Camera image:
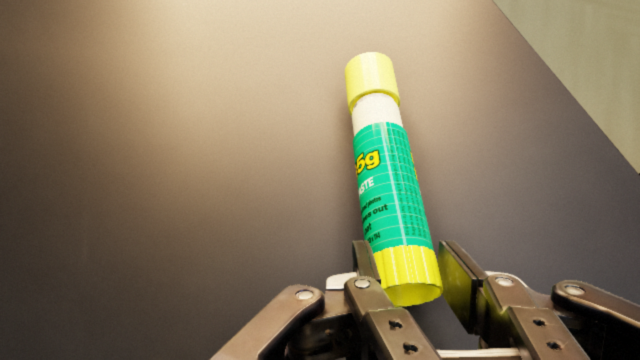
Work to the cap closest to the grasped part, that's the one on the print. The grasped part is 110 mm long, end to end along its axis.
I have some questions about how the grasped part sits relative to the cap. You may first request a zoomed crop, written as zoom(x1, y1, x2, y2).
zoom(210, 30, 470, 290)
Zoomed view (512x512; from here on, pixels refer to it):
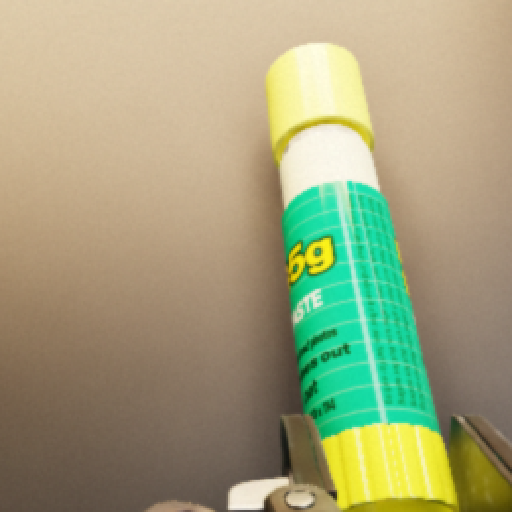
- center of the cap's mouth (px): (323, 151)
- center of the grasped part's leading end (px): (323, 154)
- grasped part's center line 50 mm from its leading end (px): (347, 293)
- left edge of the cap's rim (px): (277, 160)
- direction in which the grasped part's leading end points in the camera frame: [-0.04, -0.82, 0.57]
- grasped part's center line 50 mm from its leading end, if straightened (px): (346, 302)
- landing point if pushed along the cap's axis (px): (322, 150)

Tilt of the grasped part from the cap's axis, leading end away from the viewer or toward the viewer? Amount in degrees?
away, 5.4°

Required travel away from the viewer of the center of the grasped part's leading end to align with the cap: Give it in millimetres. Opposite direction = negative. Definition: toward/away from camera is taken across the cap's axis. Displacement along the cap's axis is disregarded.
0.5

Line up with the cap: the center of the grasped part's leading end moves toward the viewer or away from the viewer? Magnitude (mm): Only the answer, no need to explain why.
away, 0.5 mm

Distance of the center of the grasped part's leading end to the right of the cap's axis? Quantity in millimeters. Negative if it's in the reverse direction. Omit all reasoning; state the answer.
-0.1

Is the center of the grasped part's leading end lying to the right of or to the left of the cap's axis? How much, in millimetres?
left, 0.1 mm

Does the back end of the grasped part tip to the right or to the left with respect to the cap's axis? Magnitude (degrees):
right, 0.7°
